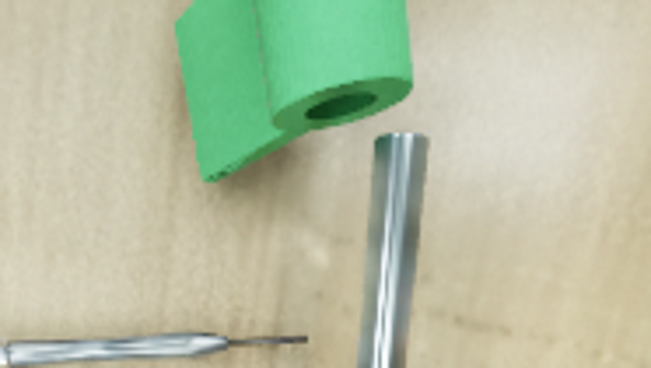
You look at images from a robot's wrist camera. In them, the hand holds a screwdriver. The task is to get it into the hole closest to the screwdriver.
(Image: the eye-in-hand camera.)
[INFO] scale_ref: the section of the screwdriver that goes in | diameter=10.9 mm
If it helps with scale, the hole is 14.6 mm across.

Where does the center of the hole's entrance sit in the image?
(340, 106)

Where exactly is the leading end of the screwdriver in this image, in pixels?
(401, 138)

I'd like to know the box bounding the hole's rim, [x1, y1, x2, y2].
[304, 92, 377, 120]

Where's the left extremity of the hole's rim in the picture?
(304, 116)

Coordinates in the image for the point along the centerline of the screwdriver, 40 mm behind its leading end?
(383, 347)

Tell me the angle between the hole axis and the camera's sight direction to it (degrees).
76°

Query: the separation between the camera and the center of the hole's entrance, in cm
16.3 cm

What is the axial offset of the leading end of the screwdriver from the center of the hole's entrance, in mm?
8.6 mm

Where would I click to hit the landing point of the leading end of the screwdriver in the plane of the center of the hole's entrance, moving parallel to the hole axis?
(397, 89)

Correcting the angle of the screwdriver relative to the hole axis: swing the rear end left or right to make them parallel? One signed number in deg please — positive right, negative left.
12

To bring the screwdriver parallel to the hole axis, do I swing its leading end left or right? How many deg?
left, 12°

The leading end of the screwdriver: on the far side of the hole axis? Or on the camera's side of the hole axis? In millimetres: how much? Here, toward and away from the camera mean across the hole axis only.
Unclear from this view: probably between 8.0 mm to the camera's side and 3.0 mm to the far side. A closer look or another angle would help.
